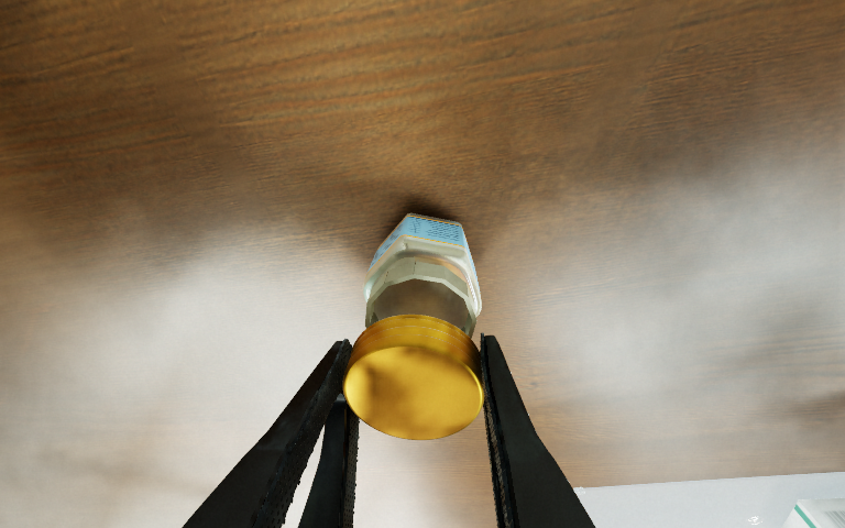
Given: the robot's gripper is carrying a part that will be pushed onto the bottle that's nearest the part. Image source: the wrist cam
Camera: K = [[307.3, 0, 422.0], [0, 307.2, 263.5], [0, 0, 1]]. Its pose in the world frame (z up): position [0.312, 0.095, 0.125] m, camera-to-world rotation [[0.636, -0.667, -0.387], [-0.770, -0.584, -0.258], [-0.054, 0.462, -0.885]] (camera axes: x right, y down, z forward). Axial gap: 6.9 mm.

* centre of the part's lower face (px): x=416, y=366
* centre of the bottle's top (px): x=419, y=323
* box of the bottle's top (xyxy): [365, 274, 476, 364]
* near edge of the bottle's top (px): x=424, y=274
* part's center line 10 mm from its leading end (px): x=412, y=393
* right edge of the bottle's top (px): x=475, y=328
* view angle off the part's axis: 46°
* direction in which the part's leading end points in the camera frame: [0.08, -0.46, 0.88]
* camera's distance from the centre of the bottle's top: 9.8 cm
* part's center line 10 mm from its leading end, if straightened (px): x=413, y=393
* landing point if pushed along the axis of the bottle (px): x=417, y=351
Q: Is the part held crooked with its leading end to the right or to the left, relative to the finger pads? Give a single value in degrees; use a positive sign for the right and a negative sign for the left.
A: 0
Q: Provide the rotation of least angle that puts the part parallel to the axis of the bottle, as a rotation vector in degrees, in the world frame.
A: [1, 1, 0]
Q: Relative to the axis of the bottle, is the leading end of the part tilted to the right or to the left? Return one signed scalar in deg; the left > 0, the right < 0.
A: -1
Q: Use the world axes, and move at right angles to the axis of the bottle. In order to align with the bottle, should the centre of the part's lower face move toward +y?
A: yes
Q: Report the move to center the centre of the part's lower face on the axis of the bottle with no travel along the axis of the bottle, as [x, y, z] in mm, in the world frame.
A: [9.5, 6.8, 0.0]
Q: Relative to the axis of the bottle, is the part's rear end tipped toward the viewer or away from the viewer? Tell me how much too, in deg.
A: 0°
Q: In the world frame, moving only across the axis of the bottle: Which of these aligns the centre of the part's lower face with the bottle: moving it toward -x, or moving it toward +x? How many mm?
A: +x, 9.5 mm
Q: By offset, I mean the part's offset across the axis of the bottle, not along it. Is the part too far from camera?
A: Yes
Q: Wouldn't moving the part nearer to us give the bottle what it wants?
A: Yes
